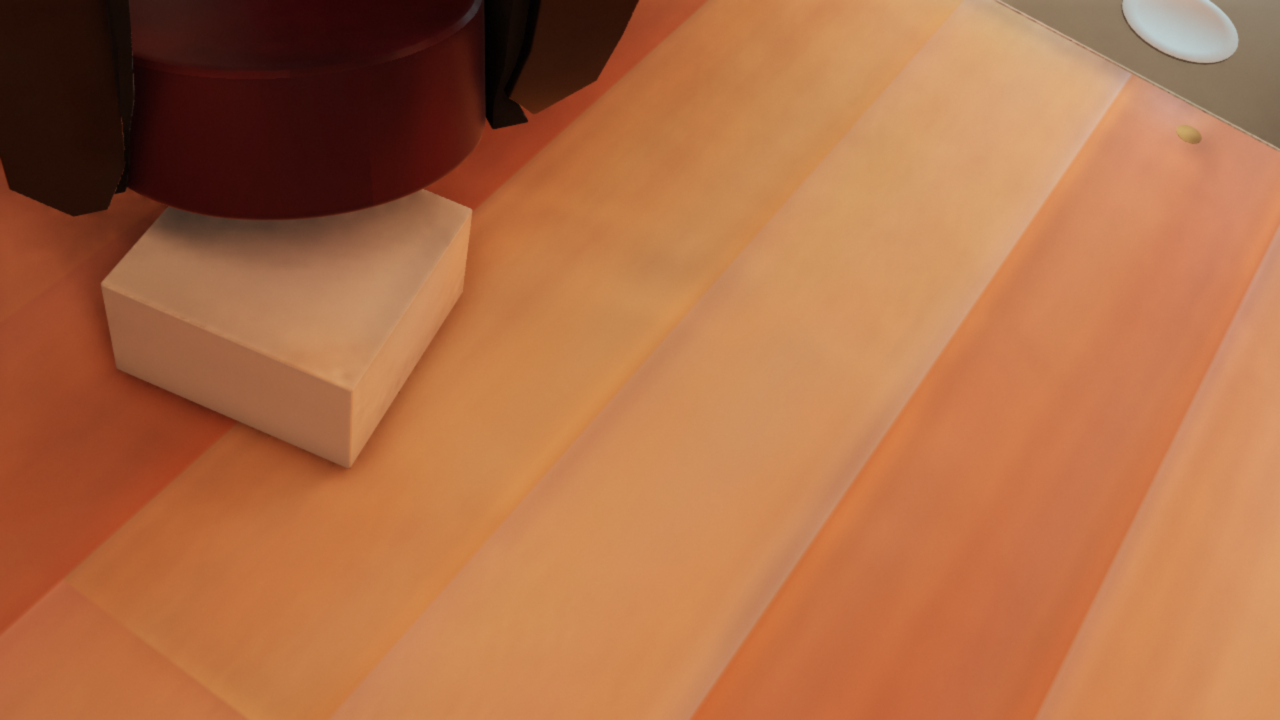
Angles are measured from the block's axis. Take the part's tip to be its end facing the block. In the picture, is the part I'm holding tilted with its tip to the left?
No
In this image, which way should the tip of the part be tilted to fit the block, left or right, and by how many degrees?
Left, 5 degrees
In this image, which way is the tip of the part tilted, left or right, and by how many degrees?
Right, 5 degrees
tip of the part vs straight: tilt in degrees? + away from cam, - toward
-18°
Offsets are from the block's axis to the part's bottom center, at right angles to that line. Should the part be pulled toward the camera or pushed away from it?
pulled
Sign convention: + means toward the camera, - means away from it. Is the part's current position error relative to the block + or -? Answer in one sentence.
The error is -.
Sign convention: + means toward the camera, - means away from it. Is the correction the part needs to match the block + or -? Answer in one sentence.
The correction is +.
